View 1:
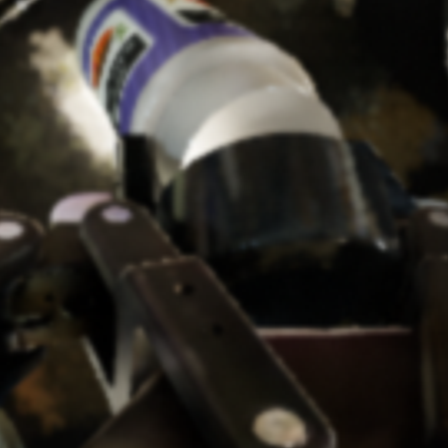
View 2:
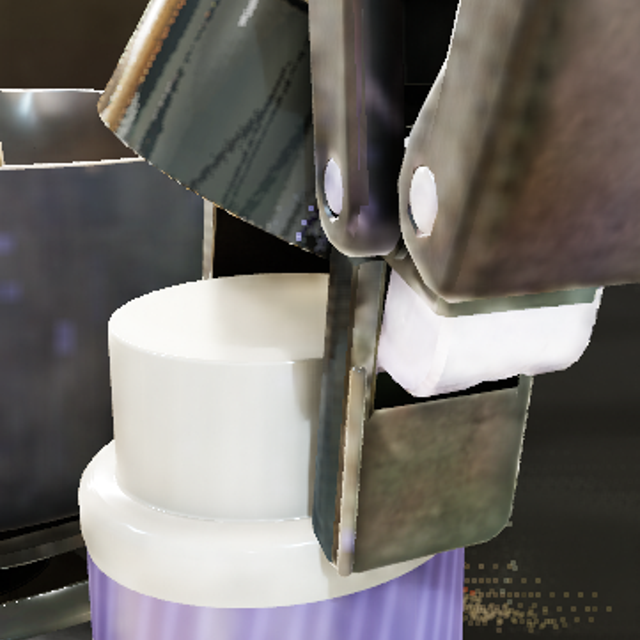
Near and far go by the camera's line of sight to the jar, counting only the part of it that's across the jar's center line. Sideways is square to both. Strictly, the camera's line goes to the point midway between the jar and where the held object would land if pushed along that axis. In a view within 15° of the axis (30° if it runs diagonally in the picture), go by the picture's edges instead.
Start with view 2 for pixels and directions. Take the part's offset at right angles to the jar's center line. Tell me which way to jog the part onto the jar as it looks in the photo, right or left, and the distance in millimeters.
Left, 1.4 millimeters

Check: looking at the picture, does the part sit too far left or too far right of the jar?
Too far right

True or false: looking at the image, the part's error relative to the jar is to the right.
True

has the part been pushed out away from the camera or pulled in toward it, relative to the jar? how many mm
pulled in toward the camera, 4.9 mm

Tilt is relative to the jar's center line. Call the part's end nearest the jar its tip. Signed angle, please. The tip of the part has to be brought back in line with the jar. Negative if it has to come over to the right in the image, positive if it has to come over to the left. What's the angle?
-28°

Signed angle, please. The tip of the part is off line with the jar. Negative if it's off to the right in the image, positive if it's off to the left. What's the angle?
28°

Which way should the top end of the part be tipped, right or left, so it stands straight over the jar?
It should be tipped left.
